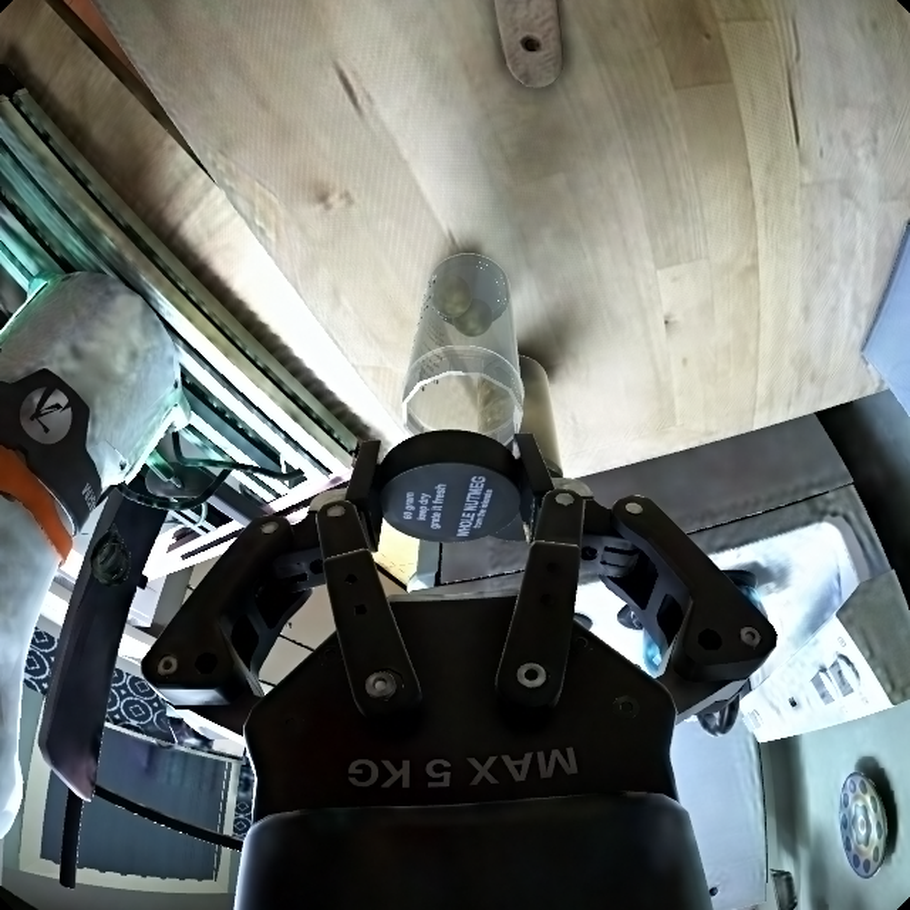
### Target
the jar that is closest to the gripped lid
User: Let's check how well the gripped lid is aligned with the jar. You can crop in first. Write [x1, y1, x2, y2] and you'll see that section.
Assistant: [310, 340, 560, 590]
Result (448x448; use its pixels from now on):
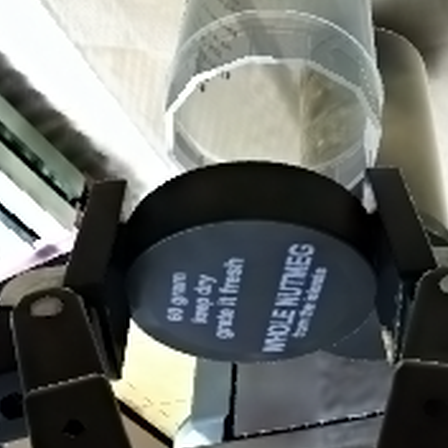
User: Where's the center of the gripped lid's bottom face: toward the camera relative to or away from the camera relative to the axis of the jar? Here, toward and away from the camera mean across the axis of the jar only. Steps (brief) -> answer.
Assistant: Leading end at (249, 246), jar at (272, 141)
Gap along the axis ≈ 16.4 mm
Pushed straight on, it lands at (253, 186)
Its miss has a component of 45.1 px away from the camera
Scale that way ≈ 3.34 px/mm
Offset = 45.1 / 3.34 = 13.5 mm
Final answer: away
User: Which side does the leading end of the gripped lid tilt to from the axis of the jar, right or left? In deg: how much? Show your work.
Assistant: Leading end at (249, 246)
10 mm back along its center line: (250, 287)
If it were straight, that would be at (247, 286)
The difference has a component of 3.3 px right
At about 5.17 px/mm, that's 3.3 / 5.17 = 0.6 mm
Its rear end leans asin(0.6 / 10) = 3° that way, so its leading end points left
Final answer: left, 3°
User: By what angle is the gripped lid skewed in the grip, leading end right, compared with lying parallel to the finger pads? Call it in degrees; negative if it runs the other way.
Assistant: 1
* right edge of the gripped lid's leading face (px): (374, 245)
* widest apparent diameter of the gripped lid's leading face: 249 px
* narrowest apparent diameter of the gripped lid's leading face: 153 px
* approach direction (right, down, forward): [0.04, -0.75, 0.66]
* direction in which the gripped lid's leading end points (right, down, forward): [-0.03, -0.76, 0.65]
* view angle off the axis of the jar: 44°
